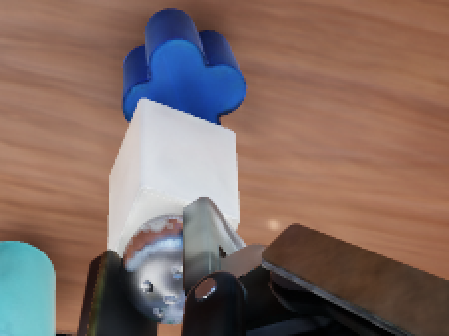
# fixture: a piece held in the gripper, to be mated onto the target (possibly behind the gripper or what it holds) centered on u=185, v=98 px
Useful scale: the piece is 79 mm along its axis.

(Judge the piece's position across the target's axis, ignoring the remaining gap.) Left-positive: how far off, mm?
7.5 mm
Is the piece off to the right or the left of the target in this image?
The left
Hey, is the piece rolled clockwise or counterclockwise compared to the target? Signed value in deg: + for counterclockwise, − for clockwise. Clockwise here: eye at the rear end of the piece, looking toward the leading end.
11
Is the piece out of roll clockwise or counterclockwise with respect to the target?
Counterclockwise
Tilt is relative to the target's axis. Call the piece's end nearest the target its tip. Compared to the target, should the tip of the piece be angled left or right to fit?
Left.
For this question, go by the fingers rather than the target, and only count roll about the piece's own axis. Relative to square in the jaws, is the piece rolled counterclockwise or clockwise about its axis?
Counterclockwise
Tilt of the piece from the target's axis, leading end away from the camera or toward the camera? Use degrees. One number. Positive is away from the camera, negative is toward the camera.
2
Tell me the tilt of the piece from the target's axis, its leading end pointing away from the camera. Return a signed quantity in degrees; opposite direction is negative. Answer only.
2
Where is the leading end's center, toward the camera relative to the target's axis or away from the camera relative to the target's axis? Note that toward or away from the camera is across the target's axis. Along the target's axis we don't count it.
Away
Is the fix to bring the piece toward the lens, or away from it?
Toward the lens, 15.5 mm.
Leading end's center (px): (172, 153)
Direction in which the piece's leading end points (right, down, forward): [-0.01, -0.33, 0.94]
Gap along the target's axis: 8.8 mm
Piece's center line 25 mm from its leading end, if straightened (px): (177, 190)
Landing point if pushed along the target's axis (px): (170, 142)
